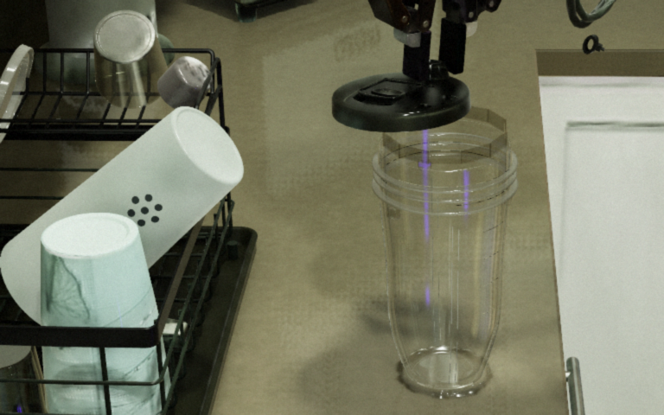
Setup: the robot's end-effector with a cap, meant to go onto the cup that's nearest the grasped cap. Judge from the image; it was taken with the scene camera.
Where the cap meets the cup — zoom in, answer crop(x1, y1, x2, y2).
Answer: crop(230, 0, 610, 380)
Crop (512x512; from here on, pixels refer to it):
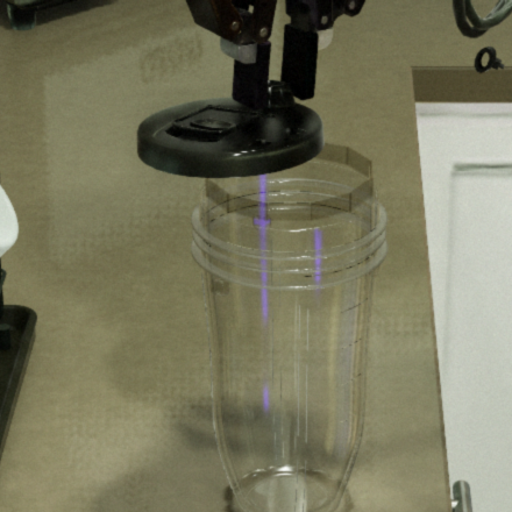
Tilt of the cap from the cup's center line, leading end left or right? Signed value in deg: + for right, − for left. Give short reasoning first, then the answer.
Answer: Leading end at [230, 147]
20 mm back along its center line: [228, 111]
If it were straight, that would be at [230, 111]
The difference has a component of 1.4 px left
At about 1.93 px/mm, that's 1.4 / 1.93 = 0.7 mm
Its upper end leans asin(0.7 / 20) = 2° that way, so its leading end points right
Final answer: 2
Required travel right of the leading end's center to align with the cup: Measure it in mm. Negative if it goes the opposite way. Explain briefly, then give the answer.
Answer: Leading end at [230, 147], cup at [289, 169]
Gap along the axis ≈ 9.9 mm
Pushed straight on, it lands at [230, 165]
Its miss has a component of 58.1 px left
Scale that way ≈ 1.92 px/mm
Offset = 58.1 / 1.92 = 30.3 mm
Final answer: 30.3
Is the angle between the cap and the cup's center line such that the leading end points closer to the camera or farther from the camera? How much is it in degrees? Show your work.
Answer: Leading end at [230, 147]
20 mm back along its center line: [228, 111]
If it were straight, that would be at [230, 111]
The difference has a component of 0.9 px farther from the camera
At about 0.69 px/mm, that's 0.9 / 0.69 = 1.3 mm
Its upper end leans asin(1.3 / 20) = 4° that way, so its leading end points closer to the camera
Final answer: closer, 4 degrees
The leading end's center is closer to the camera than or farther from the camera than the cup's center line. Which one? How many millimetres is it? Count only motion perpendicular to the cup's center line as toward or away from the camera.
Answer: farther, 6.9 mm
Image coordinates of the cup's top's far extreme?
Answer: [287, 138]
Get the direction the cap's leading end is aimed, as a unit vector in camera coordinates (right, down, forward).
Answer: [0.06, 0.93, 0.37]
